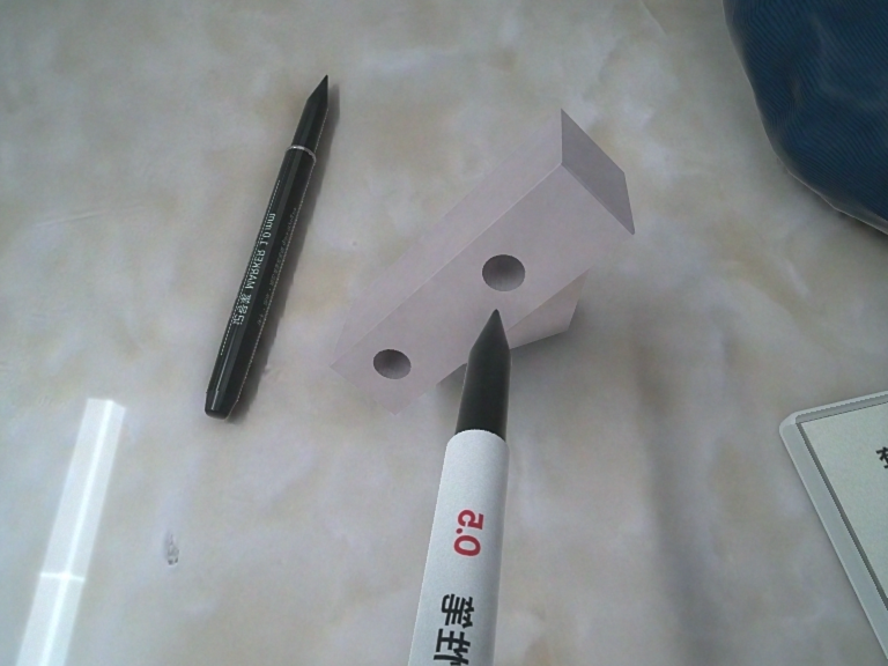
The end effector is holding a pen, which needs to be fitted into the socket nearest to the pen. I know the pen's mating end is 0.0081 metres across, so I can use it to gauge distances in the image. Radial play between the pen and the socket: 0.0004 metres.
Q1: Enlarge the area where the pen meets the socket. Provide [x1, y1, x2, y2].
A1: [410, 200, 650, 440]
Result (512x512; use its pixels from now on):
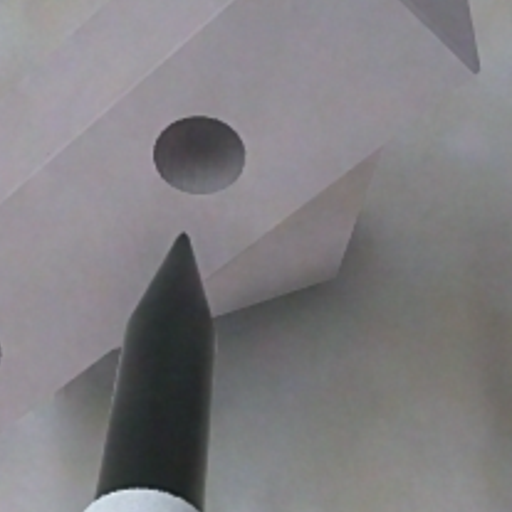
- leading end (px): [184, 232]
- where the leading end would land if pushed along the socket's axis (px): [189, 180]
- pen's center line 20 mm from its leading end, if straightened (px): [169, 369]
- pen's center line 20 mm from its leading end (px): [166, 367]
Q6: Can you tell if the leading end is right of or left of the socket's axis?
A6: left
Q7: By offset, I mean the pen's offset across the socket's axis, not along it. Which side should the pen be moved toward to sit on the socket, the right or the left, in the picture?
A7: right
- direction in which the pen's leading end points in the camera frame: [0.13, -0.59, 0.80]
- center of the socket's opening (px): [199, 156]
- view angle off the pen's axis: 35°
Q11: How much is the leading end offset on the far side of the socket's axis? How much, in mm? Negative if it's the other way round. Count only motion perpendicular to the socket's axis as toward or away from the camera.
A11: +3
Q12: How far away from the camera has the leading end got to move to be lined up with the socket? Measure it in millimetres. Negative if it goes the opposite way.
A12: -3
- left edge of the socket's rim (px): [153, 151]
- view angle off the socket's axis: 32°
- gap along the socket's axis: 9 mm
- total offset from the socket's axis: 3 mm
